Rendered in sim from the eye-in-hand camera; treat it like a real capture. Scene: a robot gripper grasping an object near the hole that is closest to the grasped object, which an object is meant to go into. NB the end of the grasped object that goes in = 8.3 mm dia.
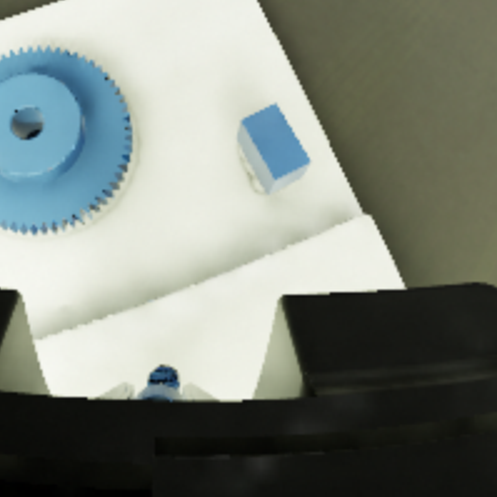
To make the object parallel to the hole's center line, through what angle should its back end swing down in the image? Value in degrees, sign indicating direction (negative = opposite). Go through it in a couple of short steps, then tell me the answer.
Leading end at (163, 380)
10 mm back along its center line: (161, 393)
If it were straight, that would be at (163, 380)
The difference has a component of 12.3 px down in the image
At about 3.84 px/mm, that's 12.3 / 3.84 = 3.2 mm
Its back end leans asin(3.2 / 10) = 19° that way, so its leading end points up in the image
So: -19
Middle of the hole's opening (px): (164, 380)
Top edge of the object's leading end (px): (163, 365)
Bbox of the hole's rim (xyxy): [148, 364, 180, 395]
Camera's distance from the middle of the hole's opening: 20.1 cm
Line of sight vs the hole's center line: 1 degree
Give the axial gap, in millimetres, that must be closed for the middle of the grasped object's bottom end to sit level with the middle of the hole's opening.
Unclear when looking along the axis: probably 0 to 14 mm. A look from the side would help.
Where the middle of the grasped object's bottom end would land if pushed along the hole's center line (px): (164, 379)
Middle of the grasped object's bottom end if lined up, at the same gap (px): (163, 380)
